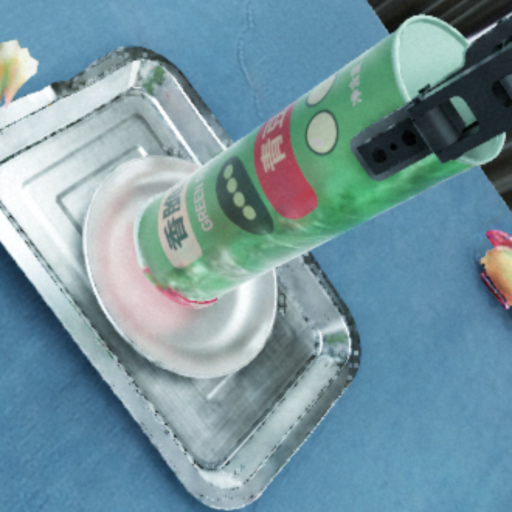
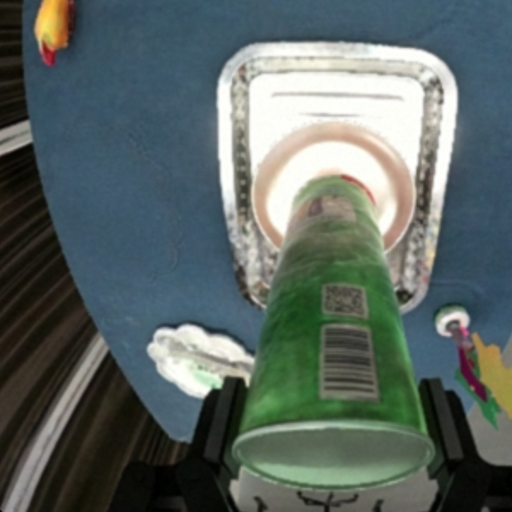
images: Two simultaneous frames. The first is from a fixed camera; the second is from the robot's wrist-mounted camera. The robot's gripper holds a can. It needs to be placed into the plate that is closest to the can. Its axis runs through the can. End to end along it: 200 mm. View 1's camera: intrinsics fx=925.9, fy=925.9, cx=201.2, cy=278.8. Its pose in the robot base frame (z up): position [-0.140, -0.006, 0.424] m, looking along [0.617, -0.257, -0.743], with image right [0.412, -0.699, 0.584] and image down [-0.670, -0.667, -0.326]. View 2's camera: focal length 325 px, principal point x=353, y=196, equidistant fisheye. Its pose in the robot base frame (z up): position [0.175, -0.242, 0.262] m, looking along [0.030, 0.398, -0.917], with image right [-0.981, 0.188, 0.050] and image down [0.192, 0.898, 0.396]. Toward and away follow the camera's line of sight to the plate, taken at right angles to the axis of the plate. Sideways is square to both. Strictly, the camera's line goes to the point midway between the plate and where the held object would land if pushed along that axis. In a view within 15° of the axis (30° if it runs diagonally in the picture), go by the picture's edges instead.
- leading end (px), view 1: x=182, y=250
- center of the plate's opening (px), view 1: x=187, y=262
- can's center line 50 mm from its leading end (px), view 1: x=235, y=218
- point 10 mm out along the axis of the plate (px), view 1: x=197, y=256
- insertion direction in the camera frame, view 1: [-0.58, 0.33, 0.74]
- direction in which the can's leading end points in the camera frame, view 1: [-0.59, 0.32, 0.74]
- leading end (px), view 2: x=333, y=213
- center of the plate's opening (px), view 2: x=333, y=203
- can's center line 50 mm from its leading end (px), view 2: x=333, y=245
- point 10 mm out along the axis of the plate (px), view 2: x=333, y=208
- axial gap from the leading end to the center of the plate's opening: 3.4 mm
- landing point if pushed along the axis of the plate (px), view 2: x=333, y=211
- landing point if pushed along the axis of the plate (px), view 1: x=179, y=252

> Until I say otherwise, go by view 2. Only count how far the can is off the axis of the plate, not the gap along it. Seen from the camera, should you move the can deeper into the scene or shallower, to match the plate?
Shallower

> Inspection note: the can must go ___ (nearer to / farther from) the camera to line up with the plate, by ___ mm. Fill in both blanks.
Nearer to, 7.6 mm

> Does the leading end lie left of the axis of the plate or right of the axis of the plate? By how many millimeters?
right, 0.3 mm

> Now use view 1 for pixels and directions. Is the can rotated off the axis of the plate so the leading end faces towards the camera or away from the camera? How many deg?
towards, 0.1°
